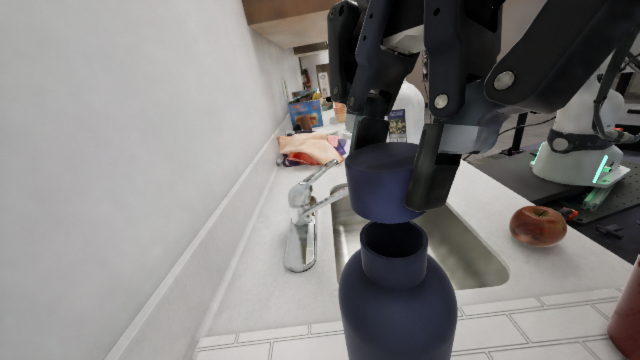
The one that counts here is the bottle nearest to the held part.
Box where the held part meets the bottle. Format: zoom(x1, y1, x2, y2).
zoom(310, 130, 500, 320)
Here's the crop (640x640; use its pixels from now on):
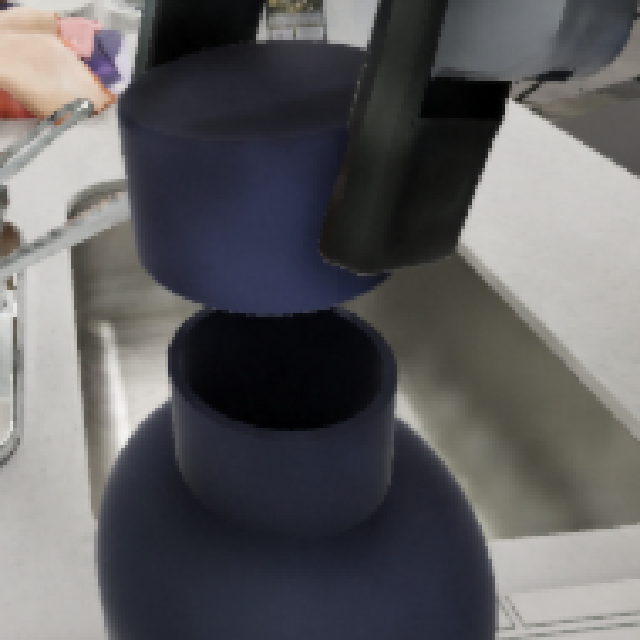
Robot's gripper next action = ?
Shift the held part 1.7 mm right and 7.3 mm closer to the camera. Then slide it straight on.
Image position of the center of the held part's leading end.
(264, 237)
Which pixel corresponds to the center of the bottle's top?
(277, 357)
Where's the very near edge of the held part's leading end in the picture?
(265, 318)
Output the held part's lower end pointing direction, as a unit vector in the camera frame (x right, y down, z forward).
[0.18, 0.89, 0.43]
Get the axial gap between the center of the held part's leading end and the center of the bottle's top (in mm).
18.9 mm
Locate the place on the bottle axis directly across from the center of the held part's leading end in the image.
(276, 262)
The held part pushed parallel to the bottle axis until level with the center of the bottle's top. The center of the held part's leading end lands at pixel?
(266, 329)
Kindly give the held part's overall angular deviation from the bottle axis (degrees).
1.5°
